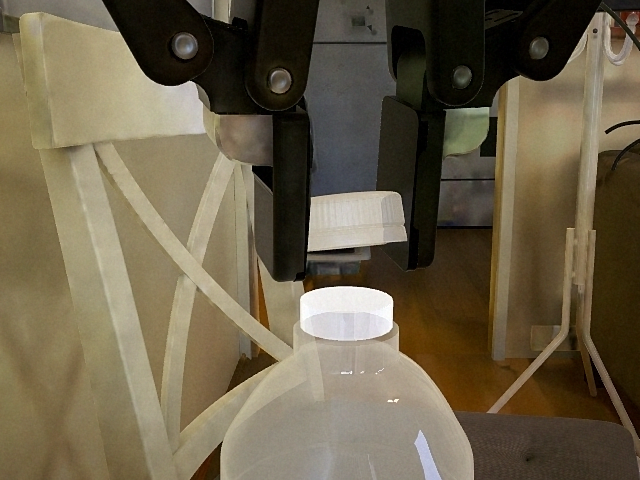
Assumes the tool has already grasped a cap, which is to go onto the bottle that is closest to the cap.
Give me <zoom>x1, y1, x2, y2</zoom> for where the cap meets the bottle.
<zoom>270, 150, 440, 320</zoom>
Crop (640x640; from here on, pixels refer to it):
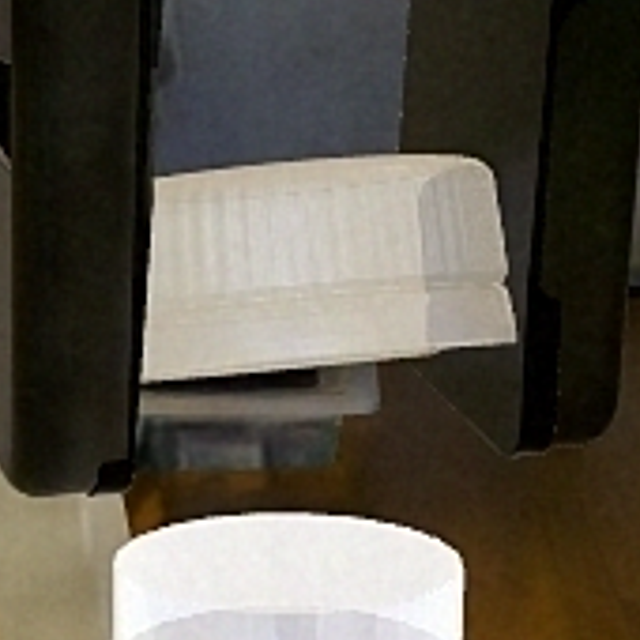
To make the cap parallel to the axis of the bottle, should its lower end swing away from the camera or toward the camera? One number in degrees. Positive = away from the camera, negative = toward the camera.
13
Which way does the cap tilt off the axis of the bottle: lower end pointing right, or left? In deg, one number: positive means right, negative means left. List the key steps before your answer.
Lower end at [293, 365]
10 mm back along its center line: [277, 204]
If it were straight, that would be at [294, 204]
The difference has a component of 17.1 px left
At about 16.36 px/mm, that's 17.1 / 16.36 = 1.0 mm
Its top leans asin(1.0 / 10) = 6° that way, so its lower end points right
=> 6
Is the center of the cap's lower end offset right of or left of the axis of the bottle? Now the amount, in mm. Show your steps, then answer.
Lower end at [293, 365], bottle at [287, 559]
Gap along the axis ≈ 12.4 mm
Pushed straight on, it lands at [291, 559]
Its miss has a component of 3.7 px right
Scale that way ≈ 16.02 px/mm
Offset = 3.7 / 16.02 = 0.2 mm
=> Right, 0.2 mm
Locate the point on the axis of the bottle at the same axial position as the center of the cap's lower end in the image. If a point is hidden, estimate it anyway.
[289, 364]
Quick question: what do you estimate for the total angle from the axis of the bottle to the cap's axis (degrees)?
15°
